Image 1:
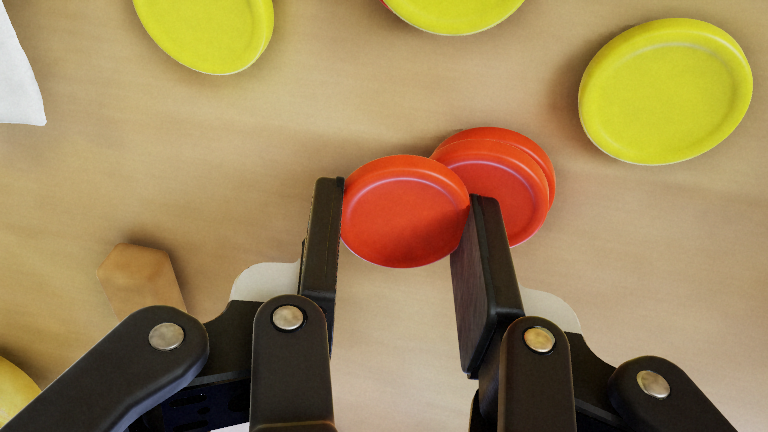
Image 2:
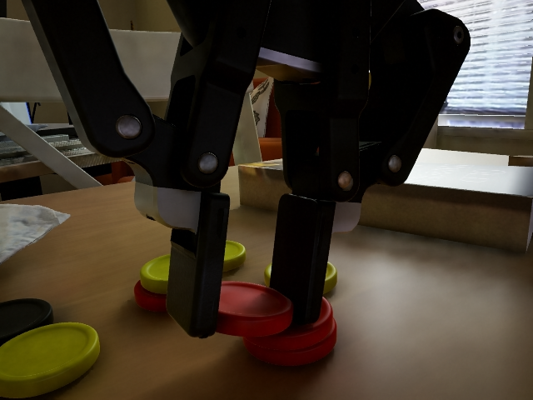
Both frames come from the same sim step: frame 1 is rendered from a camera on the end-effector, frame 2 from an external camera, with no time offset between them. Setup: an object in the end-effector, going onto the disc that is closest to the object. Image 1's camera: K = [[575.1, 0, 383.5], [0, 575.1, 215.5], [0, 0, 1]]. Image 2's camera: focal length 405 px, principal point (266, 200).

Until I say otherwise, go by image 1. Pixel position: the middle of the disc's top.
(479, 206)

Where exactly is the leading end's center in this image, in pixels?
(402, 207)

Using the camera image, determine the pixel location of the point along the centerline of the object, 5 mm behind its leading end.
(402, 221)

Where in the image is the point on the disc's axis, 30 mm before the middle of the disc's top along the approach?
(462, 303)

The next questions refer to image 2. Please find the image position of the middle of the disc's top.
(284, 307)

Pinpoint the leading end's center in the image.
(239, 314)

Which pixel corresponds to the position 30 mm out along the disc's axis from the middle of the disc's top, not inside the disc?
(281, 221)

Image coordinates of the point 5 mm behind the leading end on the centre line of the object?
(241, 298)

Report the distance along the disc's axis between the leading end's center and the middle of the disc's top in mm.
4.2 mm

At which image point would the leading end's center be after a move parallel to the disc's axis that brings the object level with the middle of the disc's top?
(240, 327)

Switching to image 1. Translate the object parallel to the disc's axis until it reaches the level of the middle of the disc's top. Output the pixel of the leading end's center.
(406, 196)

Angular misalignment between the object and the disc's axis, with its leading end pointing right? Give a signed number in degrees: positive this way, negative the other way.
-12

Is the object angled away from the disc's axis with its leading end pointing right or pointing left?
left

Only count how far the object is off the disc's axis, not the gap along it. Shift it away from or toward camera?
Toward

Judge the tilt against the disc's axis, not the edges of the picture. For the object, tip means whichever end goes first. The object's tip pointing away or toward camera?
away

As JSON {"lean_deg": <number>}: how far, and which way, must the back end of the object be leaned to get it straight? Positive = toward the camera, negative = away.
{"lean_deg": -3}

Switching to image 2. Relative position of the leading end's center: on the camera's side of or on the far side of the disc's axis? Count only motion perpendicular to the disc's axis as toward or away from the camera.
camera's side
